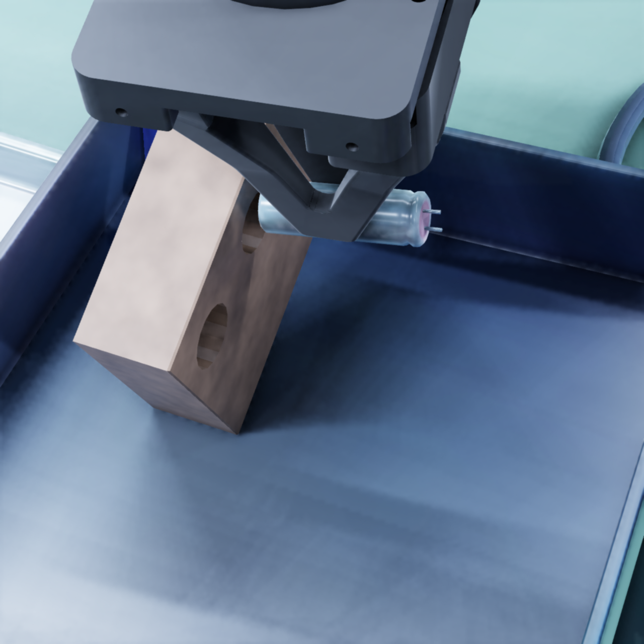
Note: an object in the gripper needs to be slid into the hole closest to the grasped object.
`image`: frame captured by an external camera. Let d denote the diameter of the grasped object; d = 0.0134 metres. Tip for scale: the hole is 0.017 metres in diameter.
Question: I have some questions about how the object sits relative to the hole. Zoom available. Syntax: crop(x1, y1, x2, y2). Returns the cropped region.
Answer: crop(230, 70, 510, 350)
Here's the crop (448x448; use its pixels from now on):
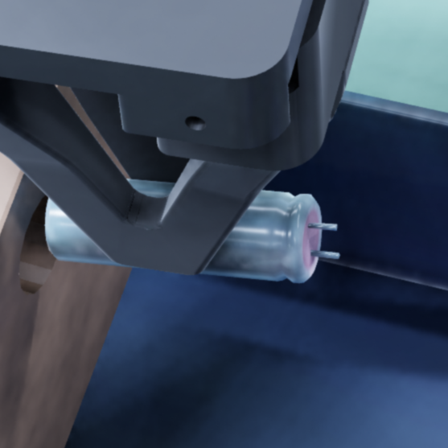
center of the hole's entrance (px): (42,242)
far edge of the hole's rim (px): (60,247)
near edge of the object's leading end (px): (44,212)
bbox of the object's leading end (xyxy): [43, 173, 73, 259]
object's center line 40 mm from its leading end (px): (307,238)
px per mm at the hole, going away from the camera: 2.2
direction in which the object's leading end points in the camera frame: [-0.95, -0.10, 0.30]
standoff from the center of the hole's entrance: 3.8 mm
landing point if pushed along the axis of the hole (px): (36,210)
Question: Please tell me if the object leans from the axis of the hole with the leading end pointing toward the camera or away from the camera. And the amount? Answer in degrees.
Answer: away, 1°
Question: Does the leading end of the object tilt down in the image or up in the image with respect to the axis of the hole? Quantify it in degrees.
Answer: down, 10°
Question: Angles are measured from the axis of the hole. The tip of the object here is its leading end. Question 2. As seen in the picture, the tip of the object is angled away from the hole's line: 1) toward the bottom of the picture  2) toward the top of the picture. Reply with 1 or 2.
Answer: 1
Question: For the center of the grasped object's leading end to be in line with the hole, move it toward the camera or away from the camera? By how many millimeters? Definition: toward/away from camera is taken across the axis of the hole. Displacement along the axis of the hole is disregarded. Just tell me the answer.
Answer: away, 6.7 mm
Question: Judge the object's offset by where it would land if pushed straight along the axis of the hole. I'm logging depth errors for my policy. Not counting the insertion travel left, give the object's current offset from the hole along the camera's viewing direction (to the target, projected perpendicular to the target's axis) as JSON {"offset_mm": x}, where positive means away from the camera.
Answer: {"offset_mm": -6.7}
